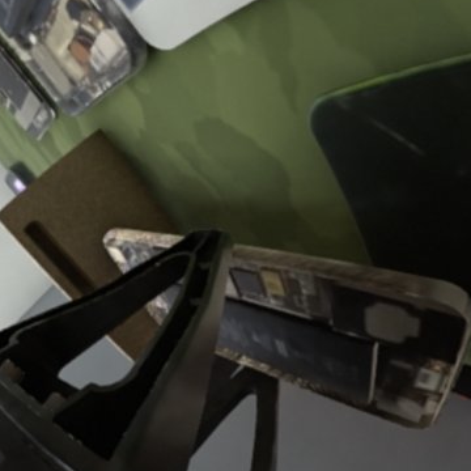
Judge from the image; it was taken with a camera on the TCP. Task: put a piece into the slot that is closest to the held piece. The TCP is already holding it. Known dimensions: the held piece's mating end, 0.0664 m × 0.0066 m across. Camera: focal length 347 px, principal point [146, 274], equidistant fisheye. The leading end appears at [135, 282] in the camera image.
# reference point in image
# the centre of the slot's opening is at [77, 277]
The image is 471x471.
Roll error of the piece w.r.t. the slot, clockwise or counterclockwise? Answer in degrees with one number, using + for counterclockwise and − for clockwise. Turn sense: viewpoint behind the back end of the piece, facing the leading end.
-2.7
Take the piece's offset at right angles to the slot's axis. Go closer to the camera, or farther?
Closer.
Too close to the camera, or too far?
Too far.
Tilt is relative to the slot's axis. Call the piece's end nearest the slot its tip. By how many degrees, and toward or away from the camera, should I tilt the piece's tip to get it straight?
12.9 degrees, away from the camera.
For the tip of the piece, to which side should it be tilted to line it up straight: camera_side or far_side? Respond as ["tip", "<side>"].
["tip", "far_side"]
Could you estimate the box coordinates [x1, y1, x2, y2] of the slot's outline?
[22, 216, 127, 331]
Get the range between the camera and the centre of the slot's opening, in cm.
16.3 cm
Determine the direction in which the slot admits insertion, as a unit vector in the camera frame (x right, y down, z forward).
[-0.45, -0.10, 0.89]
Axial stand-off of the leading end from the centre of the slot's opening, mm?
6.0 mm
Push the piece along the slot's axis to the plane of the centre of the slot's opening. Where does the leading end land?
[130, 280]
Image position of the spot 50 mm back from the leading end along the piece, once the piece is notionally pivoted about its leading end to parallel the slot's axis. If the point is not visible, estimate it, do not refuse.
[195, 299]
